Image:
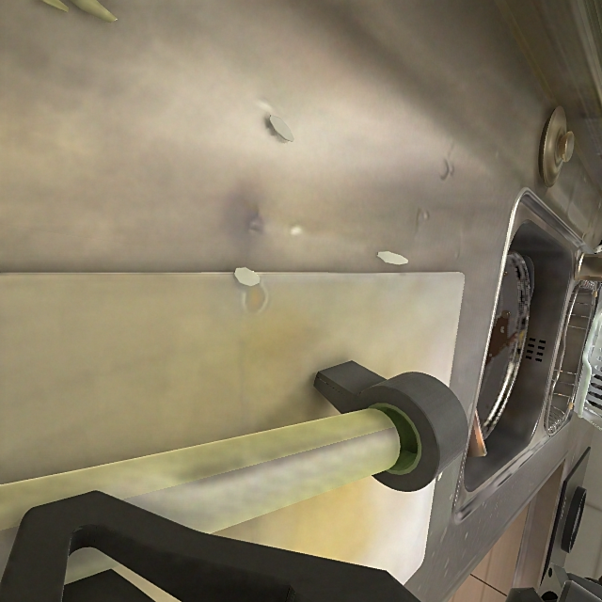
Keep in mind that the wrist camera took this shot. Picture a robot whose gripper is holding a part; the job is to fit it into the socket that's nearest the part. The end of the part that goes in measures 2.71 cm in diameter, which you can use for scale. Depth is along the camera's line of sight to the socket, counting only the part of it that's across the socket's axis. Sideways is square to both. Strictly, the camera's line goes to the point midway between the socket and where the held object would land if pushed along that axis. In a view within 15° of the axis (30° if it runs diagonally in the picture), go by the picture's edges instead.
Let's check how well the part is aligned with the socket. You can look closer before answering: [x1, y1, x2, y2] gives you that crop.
[210, 310, 490, 590]
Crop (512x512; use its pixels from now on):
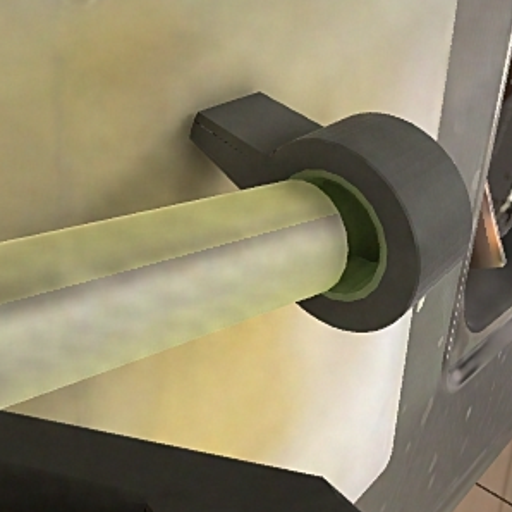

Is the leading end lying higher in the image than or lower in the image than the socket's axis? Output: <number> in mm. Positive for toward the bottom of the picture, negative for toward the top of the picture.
-2.7

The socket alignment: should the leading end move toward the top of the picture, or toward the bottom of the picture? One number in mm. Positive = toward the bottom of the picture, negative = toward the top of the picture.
2.7

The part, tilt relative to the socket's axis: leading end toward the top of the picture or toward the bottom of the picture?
Down

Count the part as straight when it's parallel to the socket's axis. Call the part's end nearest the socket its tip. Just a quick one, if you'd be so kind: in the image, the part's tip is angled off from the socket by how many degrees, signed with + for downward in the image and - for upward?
+10°

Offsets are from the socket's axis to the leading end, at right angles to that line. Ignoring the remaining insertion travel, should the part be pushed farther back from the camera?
No.
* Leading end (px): (303, 235)
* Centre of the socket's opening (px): (326, 234)
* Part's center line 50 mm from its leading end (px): (149, 273)
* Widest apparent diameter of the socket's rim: 126 px
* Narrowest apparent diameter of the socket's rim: 89 px
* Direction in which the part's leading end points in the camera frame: [0.75, 0.08, 0.66]
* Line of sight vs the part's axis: 40°
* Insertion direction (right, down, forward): [0.70, -0.09, 0.71]
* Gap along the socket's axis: 2.6 mm
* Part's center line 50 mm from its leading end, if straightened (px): (160, 321)
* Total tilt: 10°
